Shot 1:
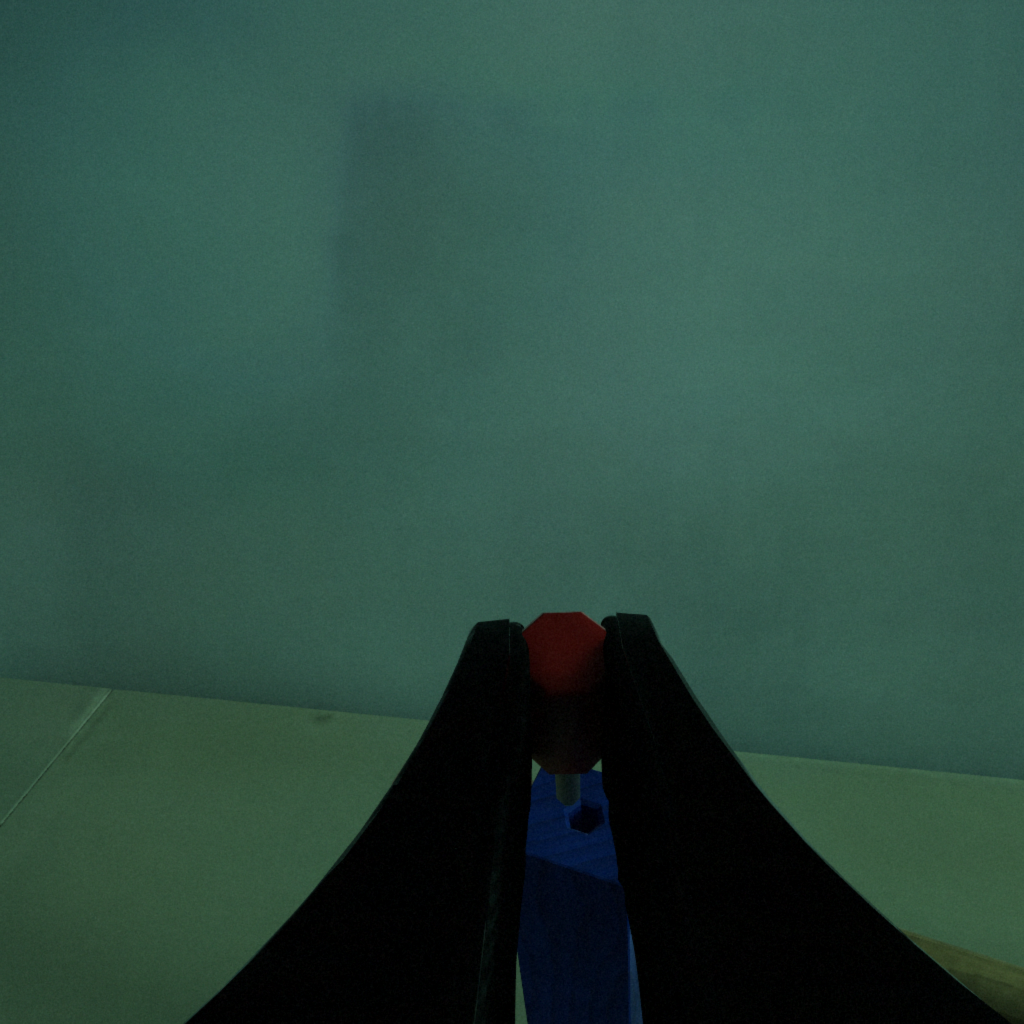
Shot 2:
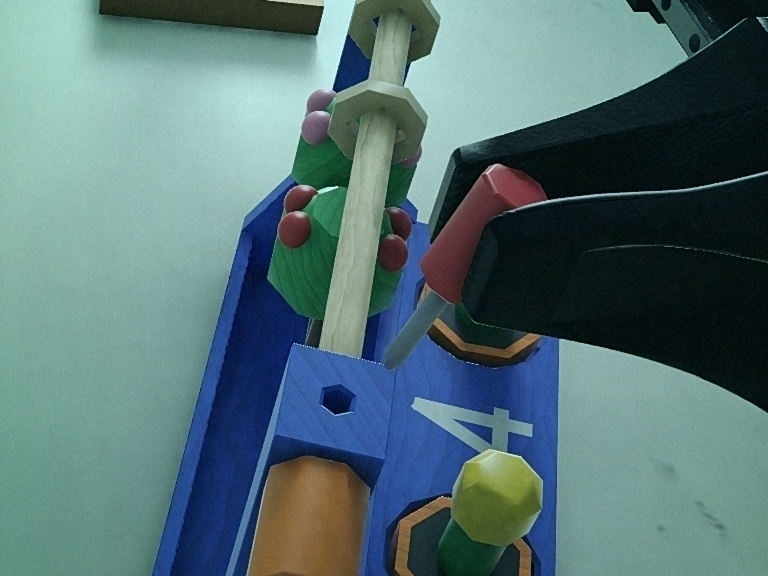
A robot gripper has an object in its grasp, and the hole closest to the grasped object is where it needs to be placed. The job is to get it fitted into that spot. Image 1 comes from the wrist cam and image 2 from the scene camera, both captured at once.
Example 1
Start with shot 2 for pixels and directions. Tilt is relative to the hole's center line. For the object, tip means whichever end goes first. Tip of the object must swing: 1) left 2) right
2
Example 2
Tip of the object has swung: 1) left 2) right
1
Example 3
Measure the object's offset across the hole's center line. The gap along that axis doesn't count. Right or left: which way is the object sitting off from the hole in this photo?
right
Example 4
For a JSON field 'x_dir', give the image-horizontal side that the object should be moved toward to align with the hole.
left
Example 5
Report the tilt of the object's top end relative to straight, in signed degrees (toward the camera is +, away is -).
-9°
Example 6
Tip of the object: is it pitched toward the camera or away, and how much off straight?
Toward, 9°
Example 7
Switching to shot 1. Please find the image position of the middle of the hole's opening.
(584, 816)
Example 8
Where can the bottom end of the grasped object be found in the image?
(568, 800)
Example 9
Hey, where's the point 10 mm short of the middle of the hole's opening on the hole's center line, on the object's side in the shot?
(582, 780)
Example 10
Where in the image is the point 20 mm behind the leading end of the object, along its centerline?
(566, 747)
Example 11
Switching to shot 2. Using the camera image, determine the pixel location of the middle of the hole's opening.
(337, 399)
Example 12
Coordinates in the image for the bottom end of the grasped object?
(387, 366)
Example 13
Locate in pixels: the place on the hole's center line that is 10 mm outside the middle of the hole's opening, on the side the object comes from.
(348, 368)
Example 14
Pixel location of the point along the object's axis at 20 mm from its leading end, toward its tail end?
(439, 297)
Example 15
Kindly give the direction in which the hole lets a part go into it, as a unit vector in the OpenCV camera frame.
[-0.23, 0.66, 0.71]
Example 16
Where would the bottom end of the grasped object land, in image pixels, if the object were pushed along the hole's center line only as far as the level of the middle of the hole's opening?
(372, 407)
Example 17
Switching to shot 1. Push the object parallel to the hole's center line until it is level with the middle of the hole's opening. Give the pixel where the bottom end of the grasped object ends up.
(571, 847)
